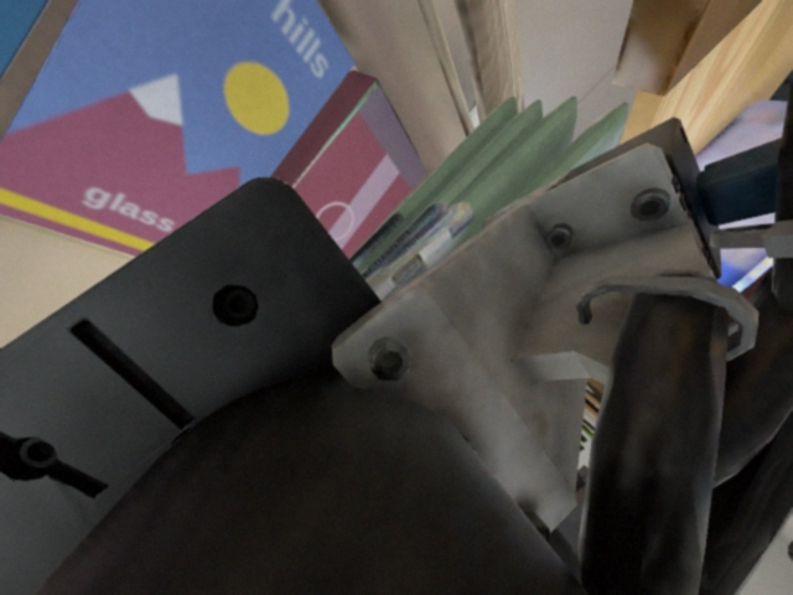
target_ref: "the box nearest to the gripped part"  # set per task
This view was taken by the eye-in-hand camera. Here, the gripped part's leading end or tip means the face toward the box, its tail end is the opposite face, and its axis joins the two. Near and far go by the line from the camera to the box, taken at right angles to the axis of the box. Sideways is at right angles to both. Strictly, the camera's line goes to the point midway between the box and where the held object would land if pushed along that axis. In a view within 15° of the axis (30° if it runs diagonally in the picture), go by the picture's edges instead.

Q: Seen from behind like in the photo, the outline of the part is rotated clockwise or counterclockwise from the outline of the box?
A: clockwise

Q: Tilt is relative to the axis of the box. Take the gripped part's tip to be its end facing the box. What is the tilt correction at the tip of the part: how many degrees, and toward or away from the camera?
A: 4° away from the camera

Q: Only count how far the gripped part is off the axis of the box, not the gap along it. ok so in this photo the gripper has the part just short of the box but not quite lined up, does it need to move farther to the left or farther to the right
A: farther to the left

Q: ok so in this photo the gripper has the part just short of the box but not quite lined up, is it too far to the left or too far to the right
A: too far to the right
